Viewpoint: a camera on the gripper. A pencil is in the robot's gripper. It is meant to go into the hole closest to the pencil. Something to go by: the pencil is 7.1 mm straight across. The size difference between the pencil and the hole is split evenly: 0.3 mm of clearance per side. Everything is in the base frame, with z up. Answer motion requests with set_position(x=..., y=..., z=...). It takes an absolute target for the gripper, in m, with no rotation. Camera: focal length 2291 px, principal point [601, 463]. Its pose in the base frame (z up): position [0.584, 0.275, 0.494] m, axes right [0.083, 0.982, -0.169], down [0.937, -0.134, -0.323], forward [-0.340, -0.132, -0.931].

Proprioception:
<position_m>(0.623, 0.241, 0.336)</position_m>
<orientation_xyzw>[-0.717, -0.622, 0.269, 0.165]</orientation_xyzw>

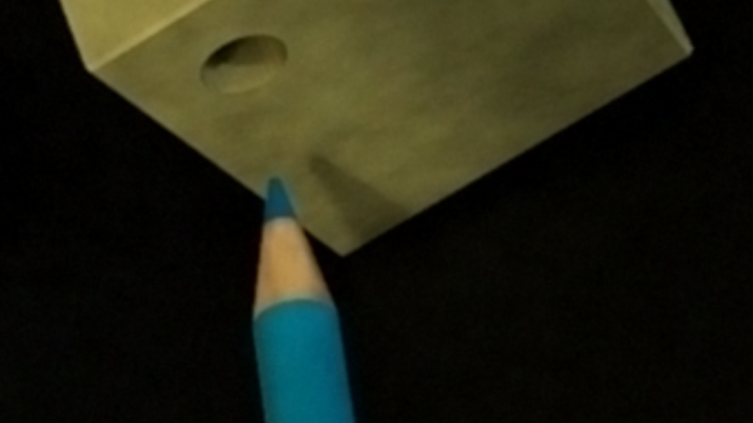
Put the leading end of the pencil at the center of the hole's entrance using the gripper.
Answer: set_position(x=0.616, y=0.241, z=0.343)
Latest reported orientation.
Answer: [-0.717, -0.622, 0.269, 0.165]
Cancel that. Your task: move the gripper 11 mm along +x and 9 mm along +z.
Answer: set_position(x=0.634, y=0.241, z=0.345)
